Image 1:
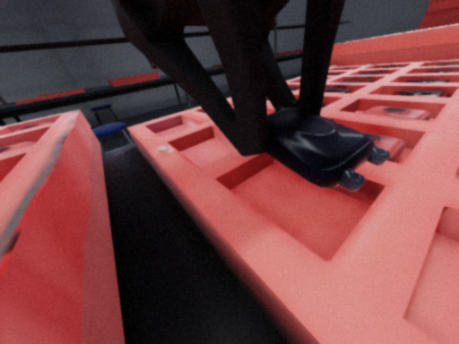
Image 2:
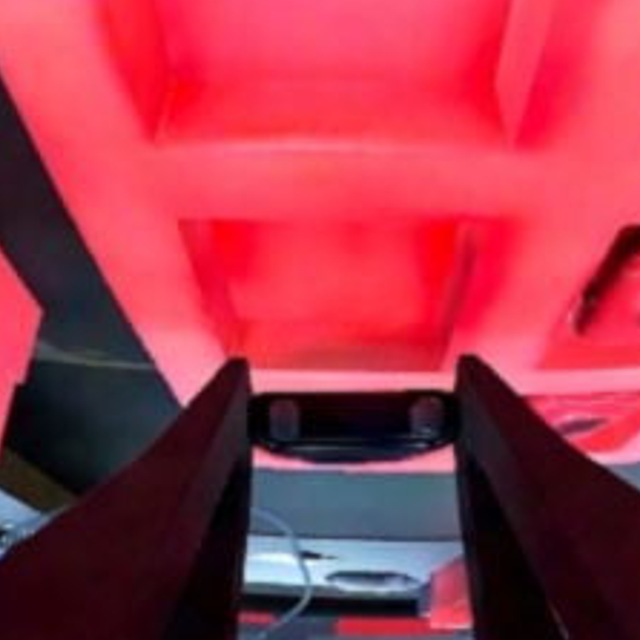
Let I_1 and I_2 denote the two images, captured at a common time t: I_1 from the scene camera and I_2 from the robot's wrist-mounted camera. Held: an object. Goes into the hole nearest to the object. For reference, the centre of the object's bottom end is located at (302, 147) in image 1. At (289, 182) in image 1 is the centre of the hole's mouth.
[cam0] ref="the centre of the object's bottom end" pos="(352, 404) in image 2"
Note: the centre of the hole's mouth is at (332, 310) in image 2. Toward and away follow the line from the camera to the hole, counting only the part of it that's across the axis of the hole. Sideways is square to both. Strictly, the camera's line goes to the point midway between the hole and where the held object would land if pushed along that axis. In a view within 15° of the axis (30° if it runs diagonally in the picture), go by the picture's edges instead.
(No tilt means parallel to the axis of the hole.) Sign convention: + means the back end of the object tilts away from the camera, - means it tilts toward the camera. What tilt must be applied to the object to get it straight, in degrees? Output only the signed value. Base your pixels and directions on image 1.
+5.0

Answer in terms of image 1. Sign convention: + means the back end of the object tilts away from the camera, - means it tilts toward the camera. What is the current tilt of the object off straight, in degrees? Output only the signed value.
-5.0

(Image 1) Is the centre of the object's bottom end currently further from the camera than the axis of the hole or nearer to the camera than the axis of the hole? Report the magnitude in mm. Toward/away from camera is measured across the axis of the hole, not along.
2 mm further

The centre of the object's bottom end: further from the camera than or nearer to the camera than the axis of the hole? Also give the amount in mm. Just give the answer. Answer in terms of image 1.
2 mm further

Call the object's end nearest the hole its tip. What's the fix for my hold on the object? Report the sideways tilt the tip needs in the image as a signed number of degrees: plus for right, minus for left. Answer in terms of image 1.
12.1°

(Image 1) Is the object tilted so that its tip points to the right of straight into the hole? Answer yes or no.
no
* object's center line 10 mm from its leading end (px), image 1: (311, 126)
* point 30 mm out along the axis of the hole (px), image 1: (294, 121)
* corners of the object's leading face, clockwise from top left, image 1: (240, 138), (288, 119), (371, 157), (327, 197)
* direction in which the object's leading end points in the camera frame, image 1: [-0.03, 0.73, 0.68]
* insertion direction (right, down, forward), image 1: [0.13, 0.82, 0.55]
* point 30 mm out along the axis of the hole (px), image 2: (326, 467)
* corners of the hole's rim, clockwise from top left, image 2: (172, 215), (489, 220), (441, 372), (228, 367)
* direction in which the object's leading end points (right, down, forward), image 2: [0.00, -0.92, 0.38]
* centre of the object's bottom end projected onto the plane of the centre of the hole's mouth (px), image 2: (353, 316)
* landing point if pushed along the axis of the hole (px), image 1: (298, 180)

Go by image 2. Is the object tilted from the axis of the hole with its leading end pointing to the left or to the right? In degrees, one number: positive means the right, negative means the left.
-2.3

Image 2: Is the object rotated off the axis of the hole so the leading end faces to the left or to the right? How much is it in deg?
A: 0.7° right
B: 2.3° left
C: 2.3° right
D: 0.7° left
B
